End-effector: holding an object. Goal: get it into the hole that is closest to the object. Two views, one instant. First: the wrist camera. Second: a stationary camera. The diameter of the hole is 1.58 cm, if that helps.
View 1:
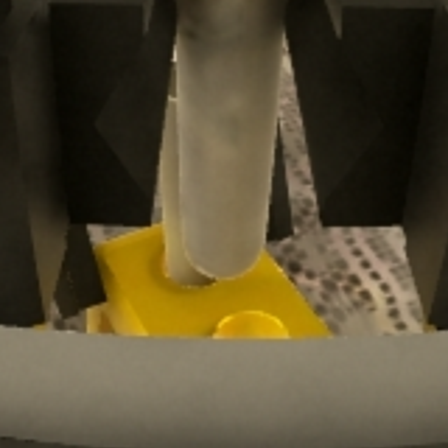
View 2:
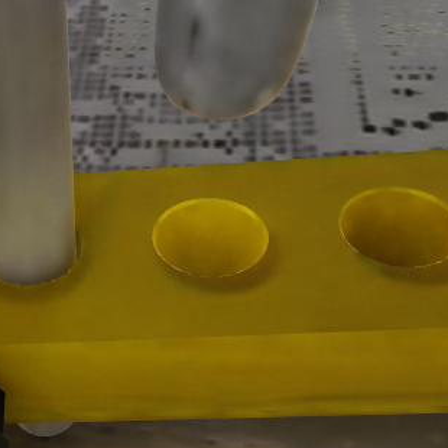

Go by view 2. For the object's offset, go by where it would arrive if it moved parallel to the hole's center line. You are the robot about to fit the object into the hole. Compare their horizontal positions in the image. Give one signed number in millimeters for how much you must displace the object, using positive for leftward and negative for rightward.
-1.9 mm
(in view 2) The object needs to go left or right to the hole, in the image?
Right
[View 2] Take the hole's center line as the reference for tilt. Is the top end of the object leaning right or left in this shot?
Right.
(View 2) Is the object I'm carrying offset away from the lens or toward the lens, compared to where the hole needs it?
It's offset toward the lens.
